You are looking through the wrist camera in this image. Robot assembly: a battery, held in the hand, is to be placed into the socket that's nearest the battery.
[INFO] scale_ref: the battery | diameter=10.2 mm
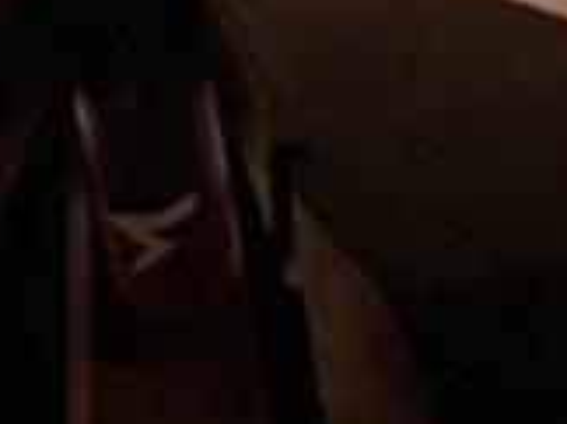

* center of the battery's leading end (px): [177, 270]
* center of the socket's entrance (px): [138, 298]
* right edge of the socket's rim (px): [210, 281]
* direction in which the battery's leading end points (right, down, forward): [0.07, 0.71, 0.70]
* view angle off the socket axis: 31°
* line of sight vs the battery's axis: 31°
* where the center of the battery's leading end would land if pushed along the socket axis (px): [177, 271]
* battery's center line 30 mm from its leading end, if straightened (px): [131, 42]

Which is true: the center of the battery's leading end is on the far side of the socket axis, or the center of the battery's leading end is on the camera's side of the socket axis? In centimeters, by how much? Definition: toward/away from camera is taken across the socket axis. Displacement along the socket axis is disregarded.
far side, 0.16 cm

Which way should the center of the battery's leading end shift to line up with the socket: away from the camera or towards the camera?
towards

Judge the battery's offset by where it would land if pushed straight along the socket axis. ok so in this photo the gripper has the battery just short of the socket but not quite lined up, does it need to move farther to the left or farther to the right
farther to the left

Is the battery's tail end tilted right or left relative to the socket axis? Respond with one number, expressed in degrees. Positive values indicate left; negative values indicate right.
-1

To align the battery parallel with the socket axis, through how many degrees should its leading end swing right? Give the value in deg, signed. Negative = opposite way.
1

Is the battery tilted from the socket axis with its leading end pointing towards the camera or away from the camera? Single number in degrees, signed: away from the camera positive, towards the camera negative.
1
